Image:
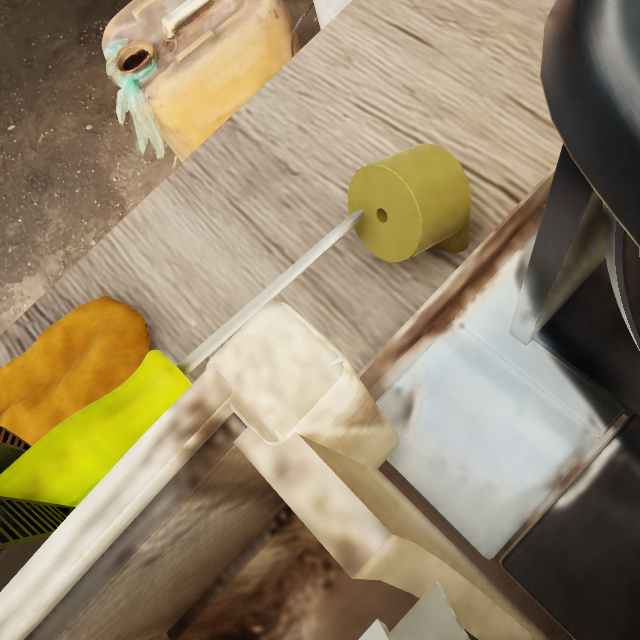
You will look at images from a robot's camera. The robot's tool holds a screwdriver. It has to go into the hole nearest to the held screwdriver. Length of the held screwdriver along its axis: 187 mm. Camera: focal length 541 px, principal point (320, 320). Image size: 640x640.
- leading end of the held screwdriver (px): (363, 210)
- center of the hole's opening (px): (381, 215)
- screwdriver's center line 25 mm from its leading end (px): (321, 247)
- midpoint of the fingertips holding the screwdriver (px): (34, 515)
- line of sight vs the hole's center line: 49.6°
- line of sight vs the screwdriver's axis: 61.0°
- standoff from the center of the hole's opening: 0.1 cm
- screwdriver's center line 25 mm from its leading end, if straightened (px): (317, 232)
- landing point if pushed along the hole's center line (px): (365, 209)
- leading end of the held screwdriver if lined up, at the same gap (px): (379, 216)
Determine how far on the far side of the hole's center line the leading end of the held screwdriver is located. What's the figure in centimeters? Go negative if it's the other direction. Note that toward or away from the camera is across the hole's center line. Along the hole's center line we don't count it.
0.8
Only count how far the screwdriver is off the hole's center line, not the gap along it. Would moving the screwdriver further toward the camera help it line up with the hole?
Yes
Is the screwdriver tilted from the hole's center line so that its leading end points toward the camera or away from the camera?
toward
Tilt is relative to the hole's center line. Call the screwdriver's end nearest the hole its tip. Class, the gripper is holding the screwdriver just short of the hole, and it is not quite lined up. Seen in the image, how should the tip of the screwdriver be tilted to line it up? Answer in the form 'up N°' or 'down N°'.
down 14.3°
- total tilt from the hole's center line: 16.9°
